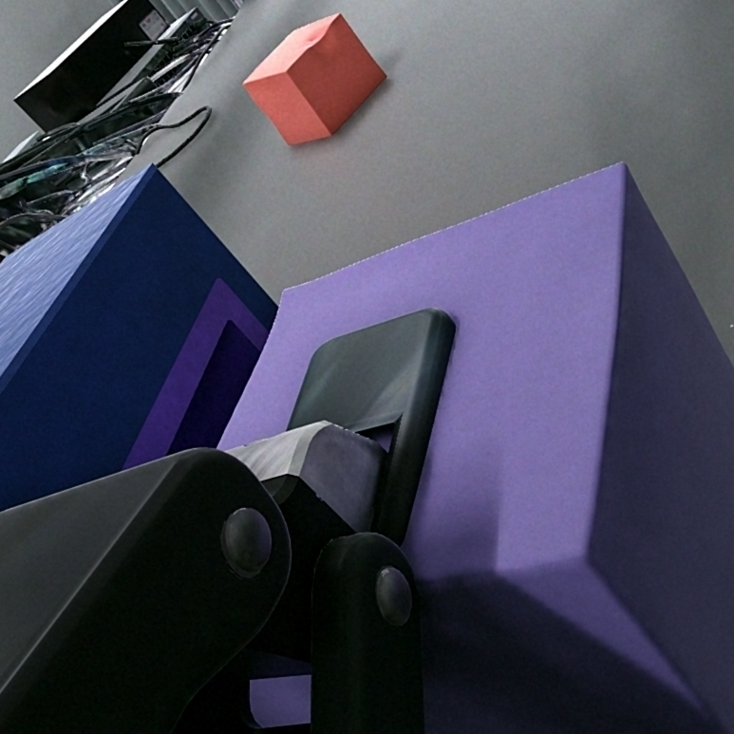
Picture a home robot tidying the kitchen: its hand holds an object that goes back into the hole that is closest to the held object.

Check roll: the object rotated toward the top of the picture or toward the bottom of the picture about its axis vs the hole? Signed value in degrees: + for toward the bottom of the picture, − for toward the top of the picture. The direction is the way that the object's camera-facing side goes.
1.3

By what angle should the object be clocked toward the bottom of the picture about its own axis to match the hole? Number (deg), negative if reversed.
-1.3

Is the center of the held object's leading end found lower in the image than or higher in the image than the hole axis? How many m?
Higher, 0.0006 m

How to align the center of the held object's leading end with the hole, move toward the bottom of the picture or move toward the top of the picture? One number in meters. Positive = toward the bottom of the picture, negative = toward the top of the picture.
0.0006

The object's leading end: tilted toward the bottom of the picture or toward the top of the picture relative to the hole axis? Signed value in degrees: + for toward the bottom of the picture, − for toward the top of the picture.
-5.7

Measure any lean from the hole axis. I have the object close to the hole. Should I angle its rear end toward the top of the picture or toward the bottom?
Top

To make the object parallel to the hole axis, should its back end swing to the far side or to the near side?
Far side

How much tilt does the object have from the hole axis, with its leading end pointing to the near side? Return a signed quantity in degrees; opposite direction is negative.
-3.2
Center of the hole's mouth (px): [290, 563]
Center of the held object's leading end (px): [328, 547]
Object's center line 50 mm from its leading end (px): [626, 493]
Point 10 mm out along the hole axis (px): [338, 548]

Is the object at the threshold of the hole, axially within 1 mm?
No
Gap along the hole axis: 0.0086 m
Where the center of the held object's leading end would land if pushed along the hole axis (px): [287, 560]
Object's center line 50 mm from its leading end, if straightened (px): [621, 454]
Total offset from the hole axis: 0.0009 m
